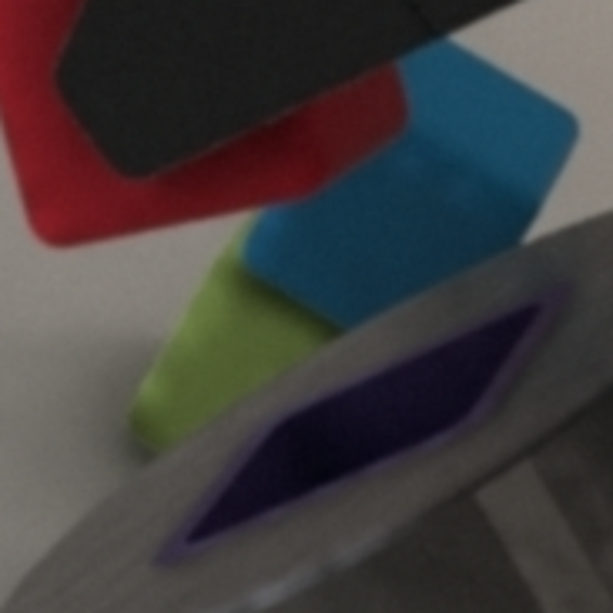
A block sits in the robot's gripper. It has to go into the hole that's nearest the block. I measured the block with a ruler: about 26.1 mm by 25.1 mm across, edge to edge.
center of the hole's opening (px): (365, 421)
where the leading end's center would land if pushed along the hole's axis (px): (364, 421)
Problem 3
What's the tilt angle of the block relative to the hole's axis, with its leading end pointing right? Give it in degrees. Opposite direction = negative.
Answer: -15
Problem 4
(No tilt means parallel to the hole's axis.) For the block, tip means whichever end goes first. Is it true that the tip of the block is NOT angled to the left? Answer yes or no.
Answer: no
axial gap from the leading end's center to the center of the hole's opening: 22 mm
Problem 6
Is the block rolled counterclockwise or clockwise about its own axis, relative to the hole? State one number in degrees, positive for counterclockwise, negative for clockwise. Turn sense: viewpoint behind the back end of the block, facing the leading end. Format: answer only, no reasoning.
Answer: 1
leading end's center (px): (229, 196)
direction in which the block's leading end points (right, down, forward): [0.27, 0.96, 0.11]
